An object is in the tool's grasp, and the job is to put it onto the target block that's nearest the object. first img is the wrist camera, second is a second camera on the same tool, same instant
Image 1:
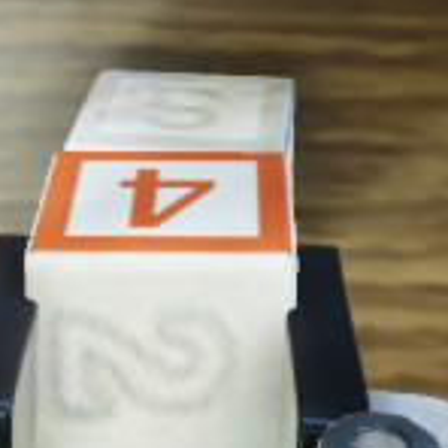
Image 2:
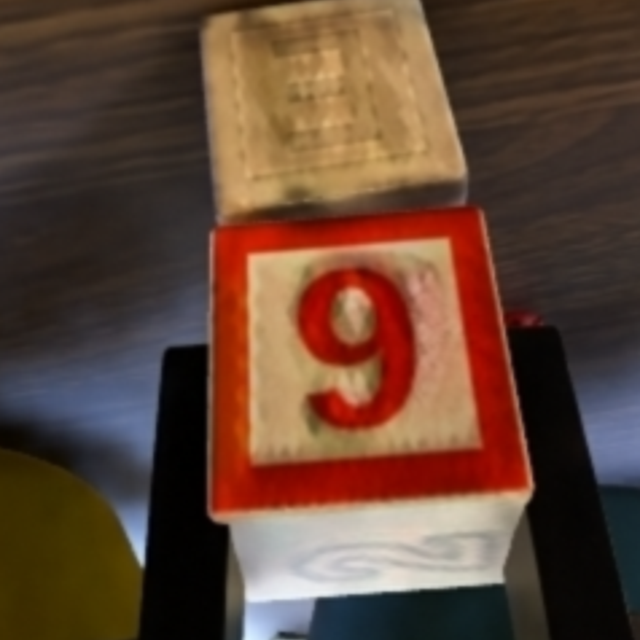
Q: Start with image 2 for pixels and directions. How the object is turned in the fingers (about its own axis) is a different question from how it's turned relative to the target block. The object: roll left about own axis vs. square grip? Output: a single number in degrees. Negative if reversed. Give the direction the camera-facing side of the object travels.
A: +2
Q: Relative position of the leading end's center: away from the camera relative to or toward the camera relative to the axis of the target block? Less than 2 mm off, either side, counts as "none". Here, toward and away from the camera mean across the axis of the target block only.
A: none
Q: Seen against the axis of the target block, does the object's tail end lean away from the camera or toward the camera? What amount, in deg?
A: Toward, 1 deg
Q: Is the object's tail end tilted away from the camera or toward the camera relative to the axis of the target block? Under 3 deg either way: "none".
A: none
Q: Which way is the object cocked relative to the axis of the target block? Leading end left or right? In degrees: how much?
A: Right, 5 deg
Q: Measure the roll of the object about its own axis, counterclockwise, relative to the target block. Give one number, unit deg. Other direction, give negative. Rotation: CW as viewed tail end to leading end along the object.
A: 0
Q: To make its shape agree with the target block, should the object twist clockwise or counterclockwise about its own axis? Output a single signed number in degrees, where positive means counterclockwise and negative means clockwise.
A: 0
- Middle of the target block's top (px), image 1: (171, 253)
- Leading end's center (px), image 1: (170, 259)
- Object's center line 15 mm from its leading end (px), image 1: (165, 314)
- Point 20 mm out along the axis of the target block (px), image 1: (151, 324)
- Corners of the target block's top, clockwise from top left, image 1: (60, 142), (284, 153), (280, 361), (62, 348)
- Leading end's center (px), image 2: (349, 276)
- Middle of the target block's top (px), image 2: (347, 256)
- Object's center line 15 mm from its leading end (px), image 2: (360, 405)
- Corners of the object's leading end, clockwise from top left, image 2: (208, 220), (482, 199), (469, 324), (238, 341)
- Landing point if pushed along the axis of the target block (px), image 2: (346, 258)
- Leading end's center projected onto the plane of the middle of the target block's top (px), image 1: (172, 251)
